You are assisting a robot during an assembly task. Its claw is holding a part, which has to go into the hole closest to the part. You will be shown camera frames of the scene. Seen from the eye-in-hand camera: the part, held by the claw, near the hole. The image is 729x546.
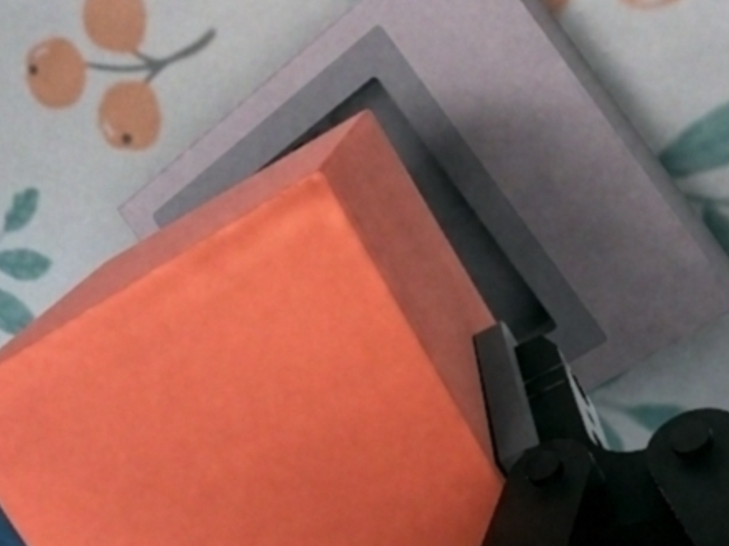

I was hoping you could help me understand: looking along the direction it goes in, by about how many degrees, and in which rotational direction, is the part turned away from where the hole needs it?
8° clockwise

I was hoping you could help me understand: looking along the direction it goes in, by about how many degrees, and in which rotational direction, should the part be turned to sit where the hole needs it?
8° counterclockwise

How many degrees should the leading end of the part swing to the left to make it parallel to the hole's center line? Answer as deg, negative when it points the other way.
-14

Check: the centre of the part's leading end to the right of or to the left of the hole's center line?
Right

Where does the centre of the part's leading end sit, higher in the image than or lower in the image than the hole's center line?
Higher

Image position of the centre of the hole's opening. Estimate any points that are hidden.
(359, 277)

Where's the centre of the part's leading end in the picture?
(318, 337)

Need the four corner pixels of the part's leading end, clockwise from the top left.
(92, 268), (369, 106), (546, 406), (274, 538)

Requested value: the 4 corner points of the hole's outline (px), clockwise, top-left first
(182, 231), (375, 74), (560, 329), (346, 455)

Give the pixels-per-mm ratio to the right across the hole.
3.7

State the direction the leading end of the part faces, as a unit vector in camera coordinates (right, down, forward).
[0.09, -0.26, 0.96]

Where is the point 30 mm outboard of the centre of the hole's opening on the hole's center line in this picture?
(314, 317)

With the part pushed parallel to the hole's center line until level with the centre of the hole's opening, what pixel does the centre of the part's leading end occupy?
(385, 274)

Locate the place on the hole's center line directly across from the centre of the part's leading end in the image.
(287, 340)
